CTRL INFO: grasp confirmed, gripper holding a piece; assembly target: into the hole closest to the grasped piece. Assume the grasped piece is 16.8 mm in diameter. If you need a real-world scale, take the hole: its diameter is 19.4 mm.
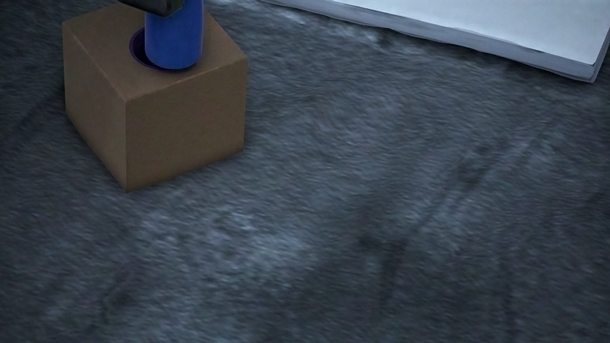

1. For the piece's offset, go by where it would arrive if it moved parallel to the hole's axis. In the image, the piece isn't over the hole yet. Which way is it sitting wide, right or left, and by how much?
Right, 2 mm
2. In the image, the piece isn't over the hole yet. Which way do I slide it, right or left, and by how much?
Left, 2 mm
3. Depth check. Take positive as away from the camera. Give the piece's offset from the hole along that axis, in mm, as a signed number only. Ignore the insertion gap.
-5
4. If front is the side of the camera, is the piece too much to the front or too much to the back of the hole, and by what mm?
Too much to the front, 5 mm.
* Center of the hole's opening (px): (165, 46)
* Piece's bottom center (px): (173, 50)
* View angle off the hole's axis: 49 degrees
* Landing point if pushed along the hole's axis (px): (173, 56)
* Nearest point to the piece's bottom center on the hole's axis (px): (165, 39)
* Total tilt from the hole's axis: 1 degree
